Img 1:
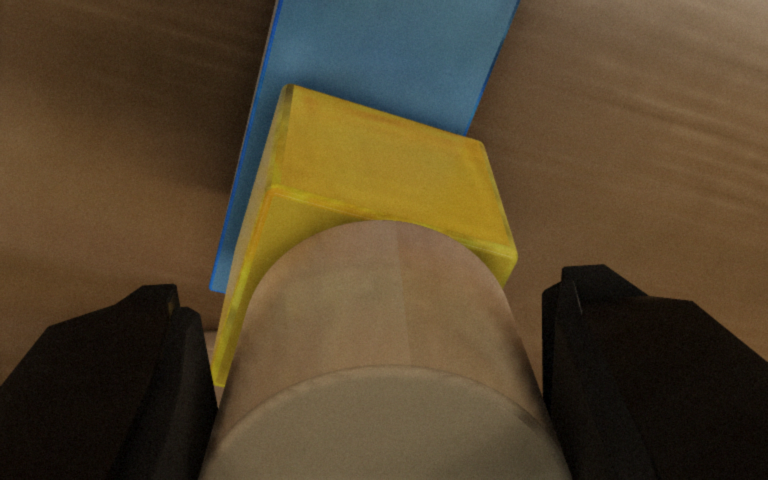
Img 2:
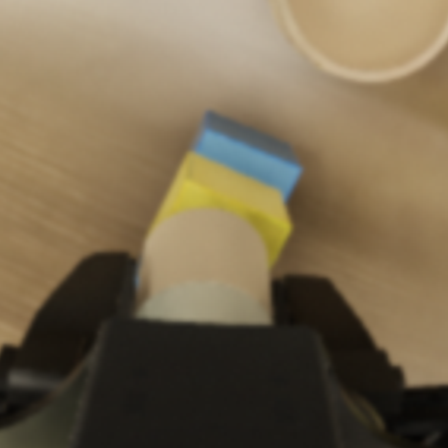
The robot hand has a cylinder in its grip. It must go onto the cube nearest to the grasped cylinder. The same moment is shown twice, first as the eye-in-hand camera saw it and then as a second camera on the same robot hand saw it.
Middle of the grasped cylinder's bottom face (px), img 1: [378, 343]
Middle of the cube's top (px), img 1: [357, 324]
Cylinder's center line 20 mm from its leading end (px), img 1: [383, 456]
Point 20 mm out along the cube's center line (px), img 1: [360, 457]
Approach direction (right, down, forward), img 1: [-0.04, -0.54, 0.84]
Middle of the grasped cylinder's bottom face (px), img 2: [204, 259]
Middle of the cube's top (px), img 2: [214, 254]
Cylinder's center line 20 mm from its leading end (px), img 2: [202, 310]
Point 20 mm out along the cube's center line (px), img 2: [214, 288]
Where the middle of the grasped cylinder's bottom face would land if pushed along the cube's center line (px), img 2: [204, 253]
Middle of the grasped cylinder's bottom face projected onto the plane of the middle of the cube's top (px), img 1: [377, 322]
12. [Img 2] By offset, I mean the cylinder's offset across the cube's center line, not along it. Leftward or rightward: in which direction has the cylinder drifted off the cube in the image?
Leftward
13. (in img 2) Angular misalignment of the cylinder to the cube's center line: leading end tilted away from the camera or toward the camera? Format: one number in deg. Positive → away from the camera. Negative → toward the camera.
-11
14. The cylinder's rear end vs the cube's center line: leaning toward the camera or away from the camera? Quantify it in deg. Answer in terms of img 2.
Away, 11°
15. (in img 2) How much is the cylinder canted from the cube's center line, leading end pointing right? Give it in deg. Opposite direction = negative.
0
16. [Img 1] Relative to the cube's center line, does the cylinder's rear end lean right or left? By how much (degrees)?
Left, 1°
